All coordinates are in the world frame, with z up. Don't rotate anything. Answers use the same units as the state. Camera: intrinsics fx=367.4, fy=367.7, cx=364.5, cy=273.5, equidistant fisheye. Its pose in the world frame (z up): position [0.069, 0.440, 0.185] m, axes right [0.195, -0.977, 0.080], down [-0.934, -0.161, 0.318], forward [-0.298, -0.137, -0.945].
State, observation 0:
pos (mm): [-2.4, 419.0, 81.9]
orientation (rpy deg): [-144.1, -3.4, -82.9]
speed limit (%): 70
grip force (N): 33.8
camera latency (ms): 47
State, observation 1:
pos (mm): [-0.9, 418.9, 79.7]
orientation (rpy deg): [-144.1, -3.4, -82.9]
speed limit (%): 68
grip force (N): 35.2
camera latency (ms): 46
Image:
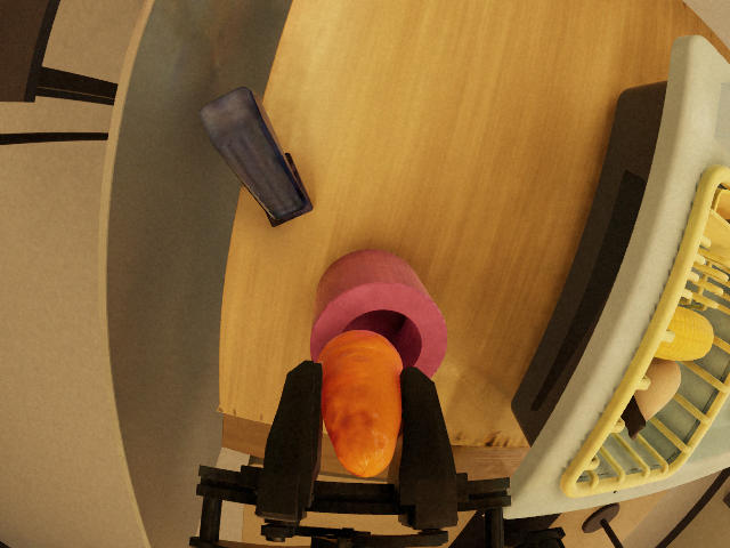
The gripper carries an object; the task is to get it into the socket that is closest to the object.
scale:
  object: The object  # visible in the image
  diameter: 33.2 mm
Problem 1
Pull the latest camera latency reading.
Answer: 46 ms
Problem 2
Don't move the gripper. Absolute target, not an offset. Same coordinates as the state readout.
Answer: [-0.9, 418.9, 79.7]
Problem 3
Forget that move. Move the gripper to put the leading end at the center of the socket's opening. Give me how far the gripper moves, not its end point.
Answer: [2.6, -9.5, -11.1]
